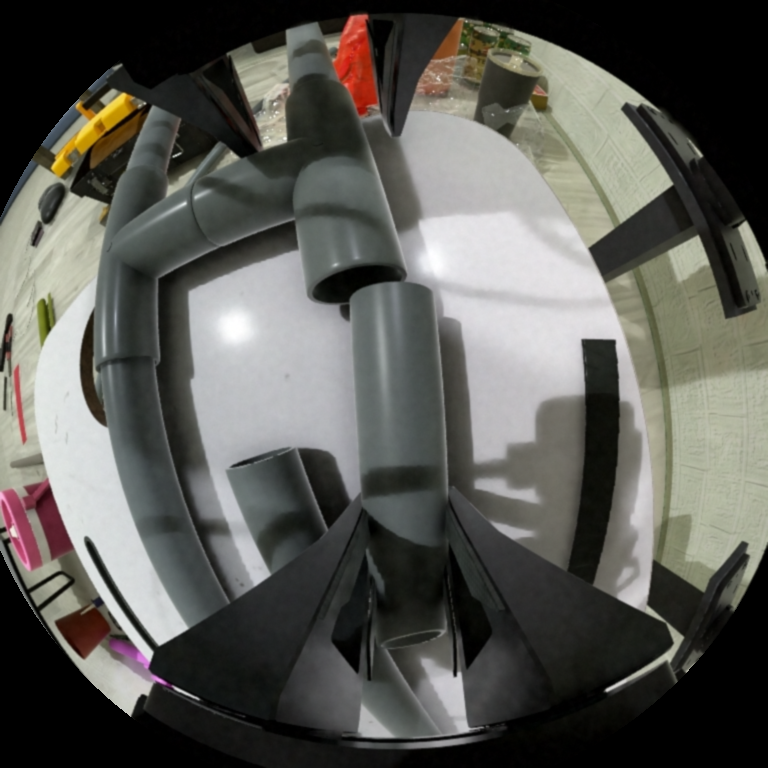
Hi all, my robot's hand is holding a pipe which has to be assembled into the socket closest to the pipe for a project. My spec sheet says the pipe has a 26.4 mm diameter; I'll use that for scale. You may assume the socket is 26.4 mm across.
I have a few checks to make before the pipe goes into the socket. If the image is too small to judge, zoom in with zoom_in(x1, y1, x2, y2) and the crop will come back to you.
zoom_in(160, 210, 580, 630)
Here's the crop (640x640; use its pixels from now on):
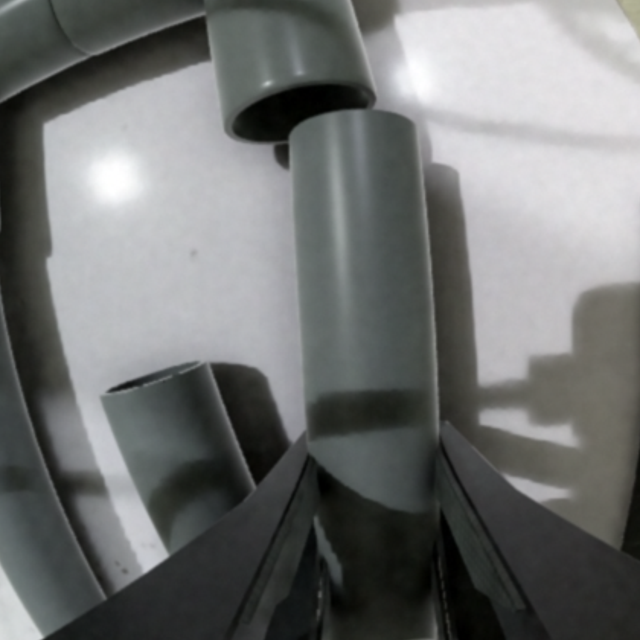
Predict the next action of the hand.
Swing the pipe's tail end 9 degrees right and 3 degrees away from the camera, pivoting on its leading end. Shift the pipe 9.6 mm left and 2.4 mm towards the camera. Then slide it straight in.
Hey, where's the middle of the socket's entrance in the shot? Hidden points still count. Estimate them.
[300, 115]
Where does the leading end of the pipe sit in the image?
[353, 134]
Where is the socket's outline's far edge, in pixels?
[308, 135]
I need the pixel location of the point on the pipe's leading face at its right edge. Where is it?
[417, 130]
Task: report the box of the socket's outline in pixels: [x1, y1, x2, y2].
[233, 83, 366, 140]
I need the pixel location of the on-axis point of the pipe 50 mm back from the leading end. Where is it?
[369, 382]
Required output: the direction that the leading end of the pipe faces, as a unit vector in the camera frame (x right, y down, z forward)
[-0.06, -1.00, 0.07]
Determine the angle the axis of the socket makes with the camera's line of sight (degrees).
69 degrees
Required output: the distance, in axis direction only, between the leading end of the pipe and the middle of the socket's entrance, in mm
5.8 mm
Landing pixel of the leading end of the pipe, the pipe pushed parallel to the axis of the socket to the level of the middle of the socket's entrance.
[347, 109]
